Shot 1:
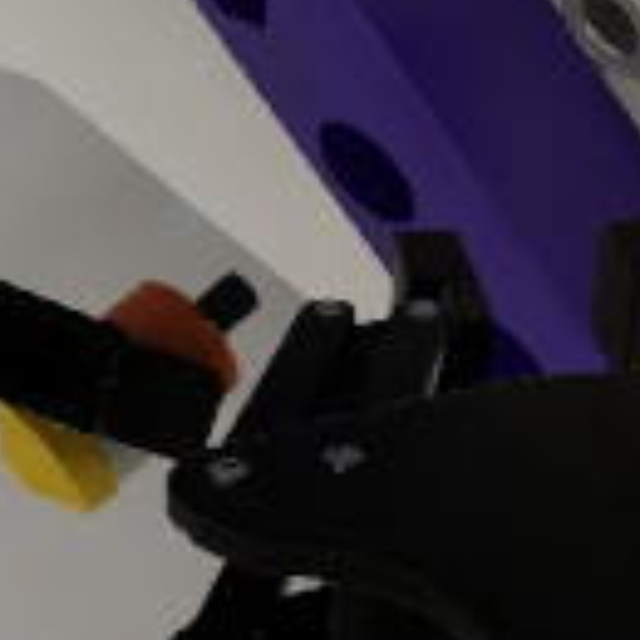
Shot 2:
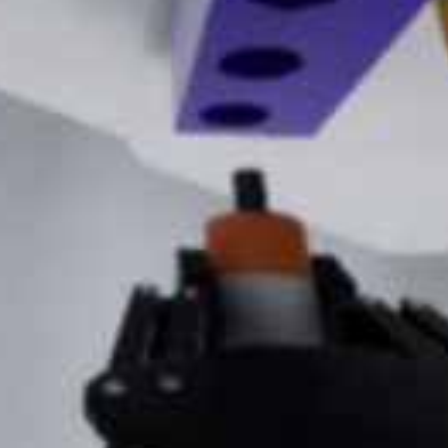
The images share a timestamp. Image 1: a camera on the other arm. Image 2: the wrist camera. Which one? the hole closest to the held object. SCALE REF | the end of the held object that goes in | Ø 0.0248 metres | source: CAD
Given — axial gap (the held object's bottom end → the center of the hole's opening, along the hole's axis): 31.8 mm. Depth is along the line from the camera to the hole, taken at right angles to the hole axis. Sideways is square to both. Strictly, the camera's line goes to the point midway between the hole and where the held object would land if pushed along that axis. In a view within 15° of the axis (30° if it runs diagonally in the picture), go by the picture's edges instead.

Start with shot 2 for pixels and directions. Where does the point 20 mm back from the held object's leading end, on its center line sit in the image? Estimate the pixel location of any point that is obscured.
(256, 248)
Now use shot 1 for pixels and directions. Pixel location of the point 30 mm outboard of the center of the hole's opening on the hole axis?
(256, 269)
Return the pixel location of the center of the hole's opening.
(366, 173)
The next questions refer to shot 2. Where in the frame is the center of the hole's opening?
(259, 64)
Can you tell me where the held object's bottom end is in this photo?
(247, 171)
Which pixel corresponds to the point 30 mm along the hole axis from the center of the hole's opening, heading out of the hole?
(271, 163)
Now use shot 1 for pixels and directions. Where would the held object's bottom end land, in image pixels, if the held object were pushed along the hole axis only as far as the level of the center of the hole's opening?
(359, 188)
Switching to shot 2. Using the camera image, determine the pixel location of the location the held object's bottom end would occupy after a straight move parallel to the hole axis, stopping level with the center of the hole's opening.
(237, 67)
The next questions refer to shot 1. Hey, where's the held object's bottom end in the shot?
(245, 288)
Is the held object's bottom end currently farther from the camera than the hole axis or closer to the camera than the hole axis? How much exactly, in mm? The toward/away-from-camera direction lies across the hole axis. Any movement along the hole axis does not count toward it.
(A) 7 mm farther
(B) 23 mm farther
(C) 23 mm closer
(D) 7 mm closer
A
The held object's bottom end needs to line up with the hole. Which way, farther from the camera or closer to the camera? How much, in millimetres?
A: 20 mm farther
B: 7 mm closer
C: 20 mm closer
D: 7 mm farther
B
